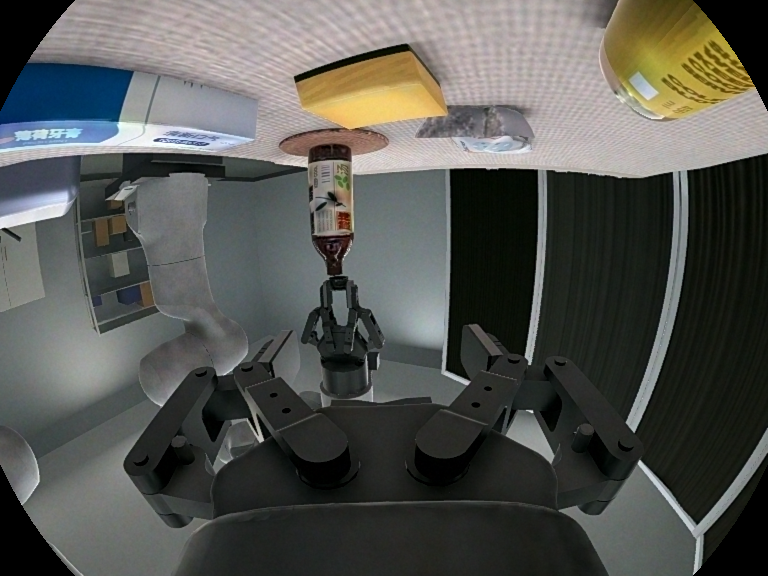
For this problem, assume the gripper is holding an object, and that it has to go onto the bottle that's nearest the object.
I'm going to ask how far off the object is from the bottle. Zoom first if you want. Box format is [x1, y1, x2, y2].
[280, 220, 380, 320]
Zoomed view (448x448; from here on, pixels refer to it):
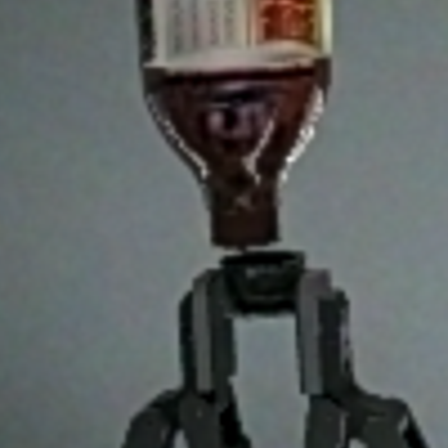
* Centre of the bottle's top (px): (245, 242)
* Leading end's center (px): (262, 258)
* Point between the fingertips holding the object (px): (262, 294)
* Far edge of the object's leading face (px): (261, 250)
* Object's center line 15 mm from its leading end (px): (265, 302)
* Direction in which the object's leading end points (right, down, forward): [-0.03, -0.97, -0.24]
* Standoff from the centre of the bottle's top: 5 mm
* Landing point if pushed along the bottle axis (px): (261, 243)
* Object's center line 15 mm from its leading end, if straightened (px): (265, 302)
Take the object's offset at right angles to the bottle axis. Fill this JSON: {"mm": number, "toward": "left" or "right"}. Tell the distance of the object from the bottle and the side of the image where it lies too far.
{"mm": 5, "toward": "right"}
